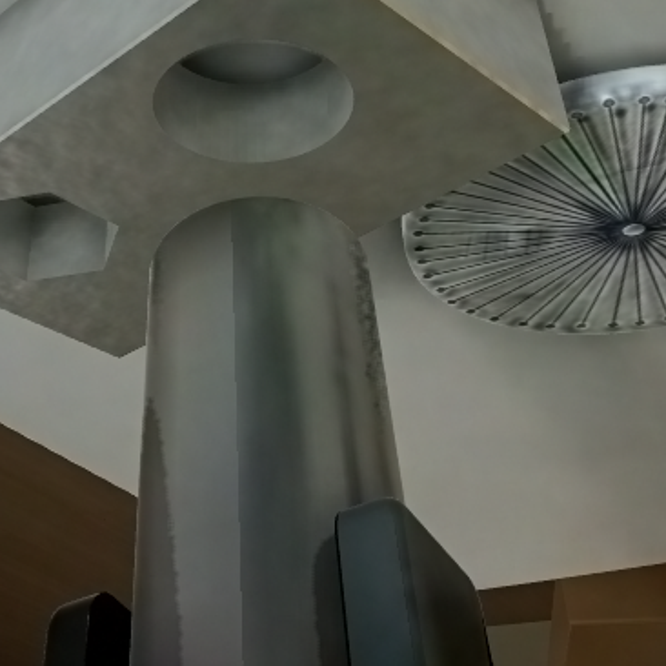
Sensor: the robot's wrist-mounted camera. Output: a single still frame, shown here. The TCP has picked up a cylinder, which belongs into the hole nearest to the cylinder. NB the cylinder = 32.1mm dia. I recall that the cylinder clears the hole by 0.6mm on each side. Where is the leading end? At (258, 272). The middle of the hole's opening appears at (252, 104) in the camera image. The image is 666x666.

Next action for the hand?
Swing the cylinder's tail end 12 degrees farther from the camera, pivoting on its leading end. Then guide it straight in.
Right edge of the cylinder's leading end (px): (368, 269)
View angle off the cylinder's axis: 48 degrees
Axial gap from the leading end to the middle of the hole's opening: 31.3 mm
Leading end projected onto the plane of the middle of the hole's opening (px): (253, 103)
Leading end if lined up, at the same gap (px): (258, 273)
